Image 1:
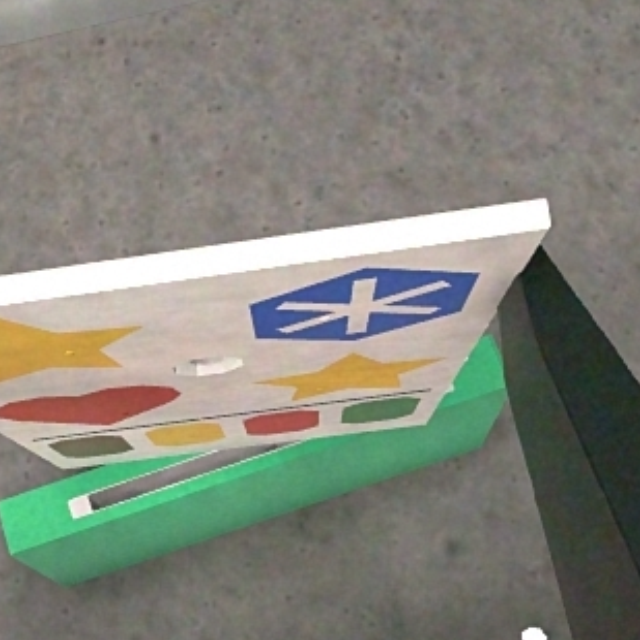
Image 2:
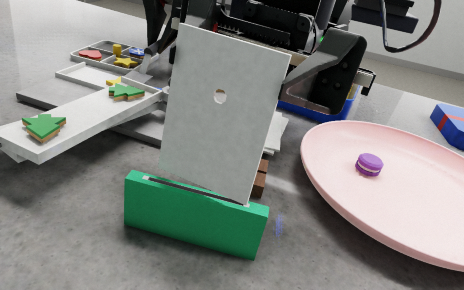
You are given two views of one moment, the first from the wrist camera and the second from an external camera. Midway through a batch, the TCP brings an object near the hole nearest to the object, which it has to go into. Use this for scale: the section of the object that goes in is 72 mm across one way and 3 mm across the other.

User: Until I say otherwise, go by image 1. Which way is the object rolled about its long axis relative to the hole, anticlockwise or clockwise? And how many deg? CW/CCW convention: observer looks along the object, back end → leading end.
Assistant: Clockwise, 12°
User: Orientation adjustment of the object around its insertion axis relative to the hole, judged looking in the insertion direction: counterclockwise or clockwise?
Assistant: counterclockwise
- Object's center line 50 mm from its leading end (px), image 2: (214, 121)
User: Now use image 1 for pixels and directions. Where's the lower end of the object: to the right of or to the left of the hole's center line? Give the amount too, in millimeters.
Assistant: Left, 3 mm
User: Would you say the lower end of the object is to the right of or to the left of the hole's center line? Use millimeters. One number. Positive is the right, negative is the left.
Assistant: -3
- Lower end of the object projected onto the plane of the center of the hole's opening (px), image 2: (199, 192)
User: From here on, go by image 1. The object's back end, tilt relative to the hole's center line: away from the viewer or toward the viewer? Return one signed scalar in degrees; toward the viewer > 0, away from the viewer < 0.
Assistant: 7
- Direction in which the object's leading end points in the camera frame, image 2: [-0.22, 0.88, 0.42]
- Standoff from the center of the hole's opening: 7 mm
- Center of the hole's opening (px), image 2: (195, 191)
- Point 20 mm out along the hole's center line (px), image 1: (252, 416)
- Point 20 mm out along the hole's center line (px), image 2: (199, 169)
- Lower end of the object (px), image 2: (201, 185)
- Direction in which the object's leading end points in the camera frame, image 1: [0.11, 0.14, 0.98]
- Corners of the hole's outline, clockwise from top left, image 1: (87, 494), (427, 379), (434, 395), (92, 511)
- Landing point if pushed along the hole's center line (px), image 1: (243, 449)
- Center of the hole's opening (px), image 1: (259, 445)
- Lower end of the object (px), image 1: (240, 440)
